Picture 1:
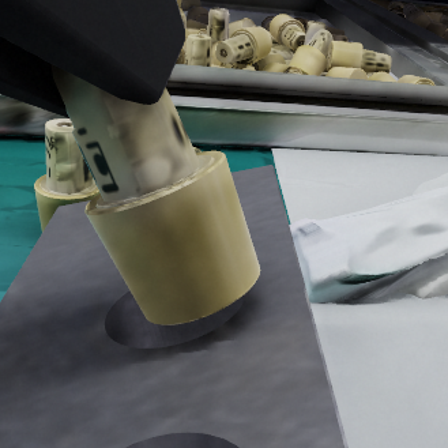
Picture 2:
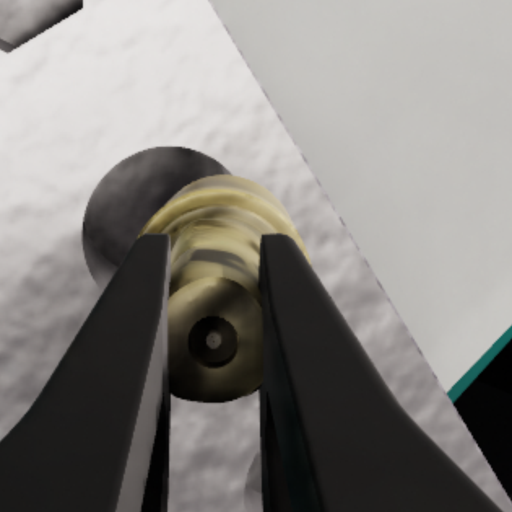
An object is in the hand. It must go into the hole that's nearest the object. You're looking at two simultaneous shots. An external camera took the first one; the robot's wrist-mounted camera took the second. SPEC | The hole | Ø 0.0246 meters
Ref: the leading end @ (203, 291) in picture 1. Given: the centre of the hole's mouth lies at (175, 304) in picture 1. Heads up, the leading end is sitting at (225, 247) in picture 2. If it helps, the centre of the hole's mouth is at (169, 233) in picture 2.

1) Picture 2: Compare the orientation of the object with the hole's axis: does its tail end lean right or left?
Left

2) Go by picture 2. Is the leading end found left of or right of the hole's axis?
Right

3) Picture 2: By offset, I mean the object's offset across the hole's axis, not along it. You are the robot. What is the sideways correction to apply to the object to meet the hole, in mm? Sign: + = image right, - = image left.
-7.5 mm

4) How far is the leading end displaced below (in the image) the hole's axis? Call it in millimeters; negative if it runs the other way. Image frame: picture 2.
1.2

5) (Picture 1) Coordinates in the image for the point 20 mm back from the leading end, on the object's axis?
(153, 176)

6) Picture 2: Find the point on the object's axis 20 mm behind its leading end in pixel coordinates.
(219, 286)

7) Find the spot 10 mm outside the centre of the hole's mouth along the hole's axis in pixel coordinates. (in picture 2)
(175, 250)

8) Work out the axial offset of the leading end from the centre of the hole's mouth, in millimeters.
4.1

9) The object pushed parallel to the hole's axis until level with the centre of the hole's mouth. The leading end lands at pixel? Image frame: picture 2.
(221, 240)

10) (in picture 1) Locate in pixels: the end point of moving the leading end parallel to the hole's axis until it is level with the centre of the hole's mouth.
(209, 312)
